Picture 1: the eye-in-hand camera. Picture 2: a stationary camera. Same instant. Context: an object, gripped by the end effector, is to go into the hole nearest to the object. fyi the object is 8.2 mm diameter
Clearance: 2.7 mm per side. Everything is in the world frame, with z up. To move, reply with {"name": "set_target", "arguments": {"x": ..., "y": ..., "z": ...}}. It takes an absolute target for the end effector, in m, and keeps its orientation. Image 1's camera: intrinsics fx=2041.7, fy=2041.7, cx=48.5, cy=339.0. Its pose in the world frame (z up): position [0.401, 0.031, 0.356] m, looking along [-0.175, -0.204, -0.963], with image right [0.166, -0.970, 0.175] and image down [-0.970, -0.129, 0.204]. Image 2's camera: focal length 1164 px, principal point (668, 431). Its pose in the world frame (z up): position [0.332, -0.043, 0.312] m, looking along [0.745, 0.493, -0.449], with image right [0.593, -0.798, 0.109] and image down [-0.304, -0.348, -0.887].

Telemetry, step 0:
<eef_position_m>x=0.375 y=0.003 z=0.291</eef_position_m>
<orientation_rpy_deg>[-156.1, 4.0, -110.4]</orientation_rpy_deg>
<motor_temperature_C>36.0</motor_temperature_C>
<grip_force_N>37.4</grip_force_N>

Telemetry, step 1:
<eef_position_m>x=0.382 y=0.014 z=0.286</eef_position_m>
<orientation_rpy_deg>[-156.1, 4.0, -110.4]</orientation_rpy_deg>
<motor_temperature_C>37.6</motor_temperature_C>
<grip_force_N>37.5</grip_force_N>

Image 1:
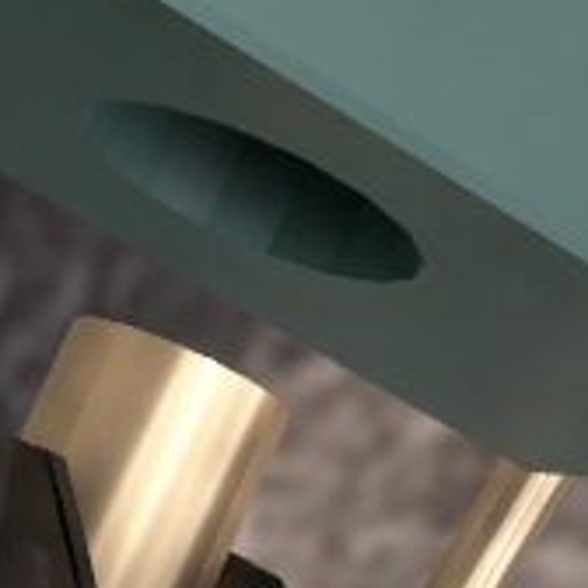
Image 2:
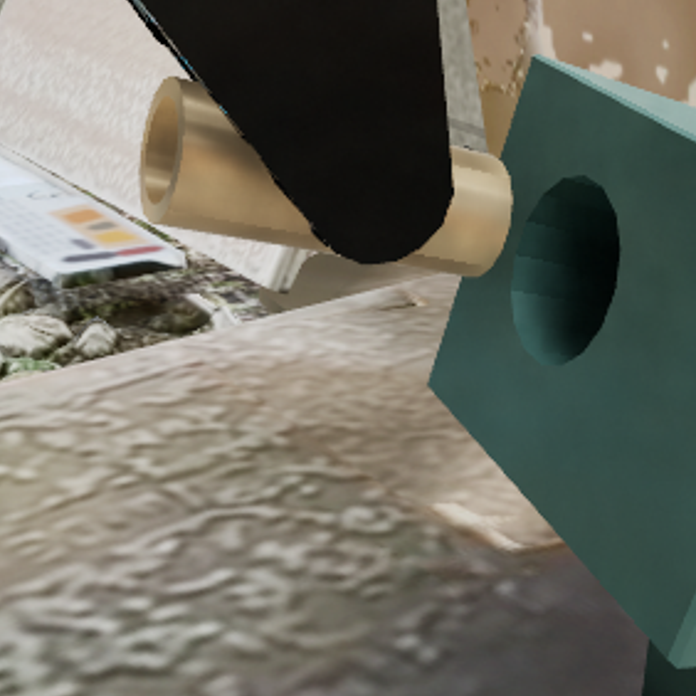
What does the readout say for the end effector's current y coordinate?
0.014
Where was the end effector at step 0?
x=0.375 y=0.003 z=0.291
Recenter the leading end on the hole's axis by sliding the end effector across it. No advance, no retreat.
{"name": "set_target", "arguments": {"x": 0.381, "y": 0.014, "z": 0.284}}
